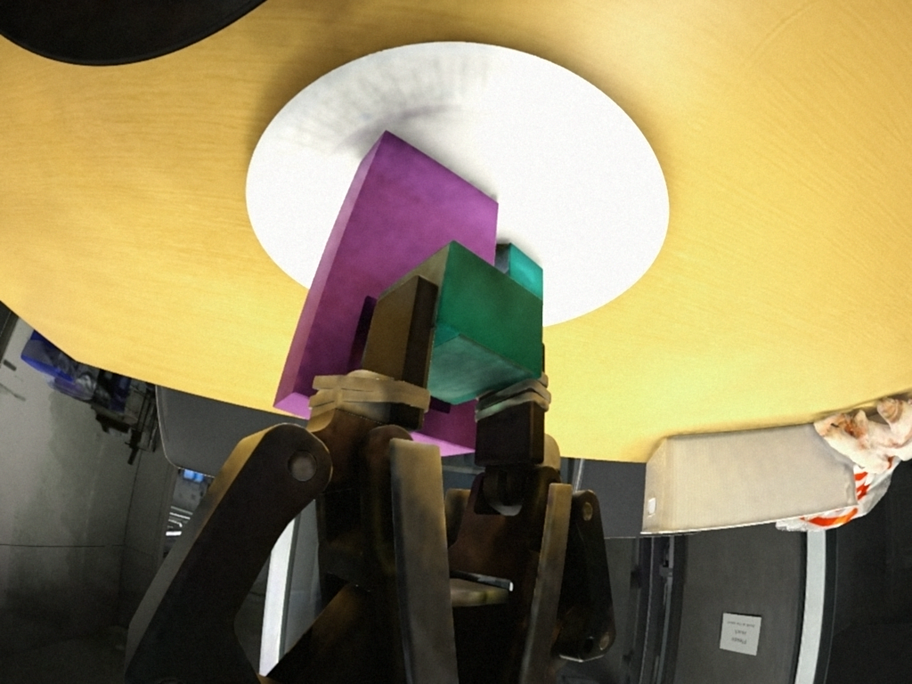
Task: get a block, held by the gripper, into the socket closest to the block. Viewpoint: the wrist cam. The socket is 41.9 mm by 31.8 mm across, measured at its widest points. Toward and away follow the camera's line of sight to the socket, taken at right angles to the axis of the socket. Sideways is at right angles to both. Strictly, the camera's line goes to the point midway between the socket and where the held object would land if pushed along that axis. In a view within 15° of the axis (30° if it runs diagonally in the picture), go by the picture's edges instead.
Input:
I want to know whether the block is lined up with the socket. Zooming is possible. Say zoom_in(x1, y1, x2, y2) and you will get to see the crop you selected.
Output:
zoom_in(320, 240, 600, 520)
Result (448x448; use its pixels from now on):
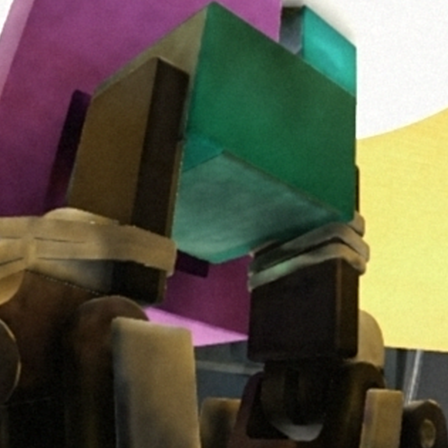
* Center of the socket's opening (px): (140, 187)
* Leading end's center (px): (154, 179)
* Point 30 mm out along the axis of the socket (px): (226, 144)
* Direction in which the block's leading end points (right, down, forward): [-0.64, 0.30, 0.71]
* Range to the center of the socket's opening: 14.3 cm
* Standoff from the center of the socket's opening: 6 mm
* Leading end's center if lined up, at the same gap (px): (156, 179)
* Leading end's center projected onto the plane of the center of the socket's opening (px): (139, 187)
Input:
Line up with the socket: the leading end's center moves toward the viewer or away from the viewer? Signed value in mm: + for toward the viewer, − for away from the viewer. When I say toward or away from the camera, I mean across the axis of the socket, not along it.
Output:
0
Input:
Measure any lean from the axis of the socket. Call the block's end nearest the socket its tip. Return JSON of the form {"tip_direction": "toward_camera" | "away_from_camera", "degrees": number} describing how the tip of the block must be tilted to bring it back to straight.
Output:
{"tip_direction": "away_from_camera", "degrees": 3}
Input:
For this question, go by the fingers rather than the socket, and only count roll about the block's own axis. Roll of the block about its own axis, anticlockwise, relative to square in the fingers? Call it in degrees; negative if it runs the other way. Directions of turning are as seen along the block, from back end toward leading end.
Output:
-3
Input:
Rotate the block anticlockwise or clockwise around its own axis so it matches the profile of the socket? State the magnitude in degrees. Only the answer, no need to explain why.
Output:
1° anticlockwise
